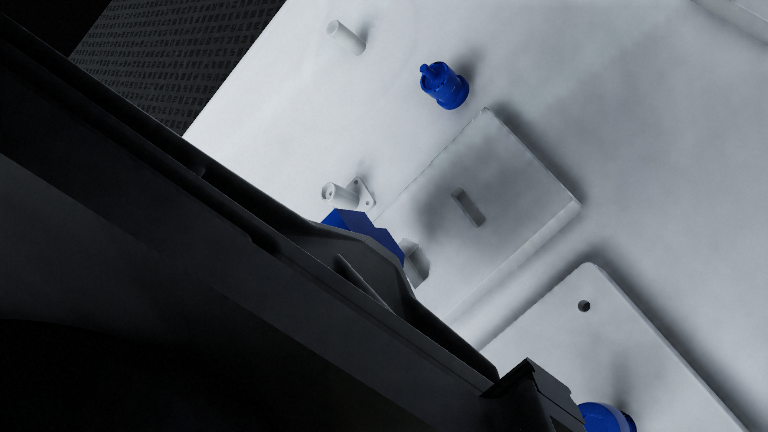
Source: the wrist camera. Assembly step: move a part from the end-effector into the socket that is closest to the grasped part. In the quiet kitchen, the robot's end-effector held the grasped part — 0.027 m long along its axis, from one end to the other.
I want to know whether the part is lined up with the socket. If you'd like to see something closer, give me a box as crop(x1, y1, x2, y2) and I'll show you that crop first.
crop(360, 220, 470, 330)
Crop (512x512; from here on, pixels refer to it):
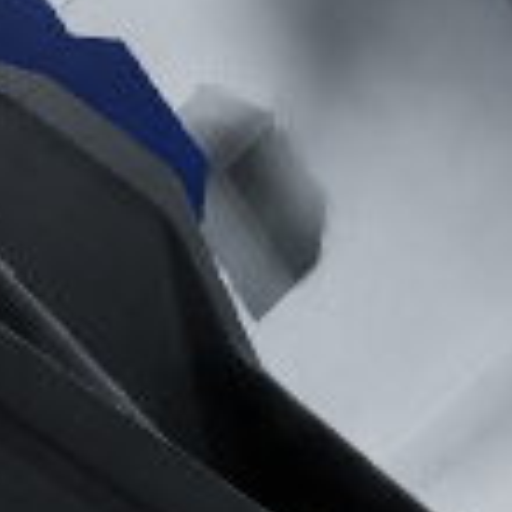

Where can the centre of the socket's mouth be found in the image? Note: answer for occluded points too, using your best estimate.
(243, 184)

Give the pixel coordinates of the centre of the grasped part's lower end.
(124, 137)

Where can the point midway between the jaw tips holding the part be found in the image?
(18, 209)

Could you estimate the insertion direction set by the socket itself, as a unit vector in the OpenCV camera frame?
[0.61, 0.27, 0.74]

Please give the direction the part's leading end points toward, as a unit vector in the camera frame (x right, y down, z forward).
[0.51, 0.06, 0.86]

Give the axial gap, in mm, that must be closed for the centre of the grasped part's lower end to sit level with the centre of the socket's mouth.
14.6 mm

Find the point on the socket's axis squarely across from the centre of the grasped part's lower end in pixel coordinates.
(125, 140)

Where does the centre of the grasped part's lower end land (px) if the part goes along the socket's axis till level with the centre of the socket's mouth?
(243, 181)

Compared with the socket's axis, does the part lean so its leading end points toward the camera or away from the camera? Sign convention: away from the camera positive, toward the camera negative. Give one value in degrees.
11.6

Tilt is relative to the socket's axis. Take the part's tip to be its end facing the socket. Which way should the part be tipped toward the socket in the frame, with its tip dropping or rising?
dropping

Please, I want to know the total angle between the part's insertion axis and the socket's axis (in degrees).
14.9°
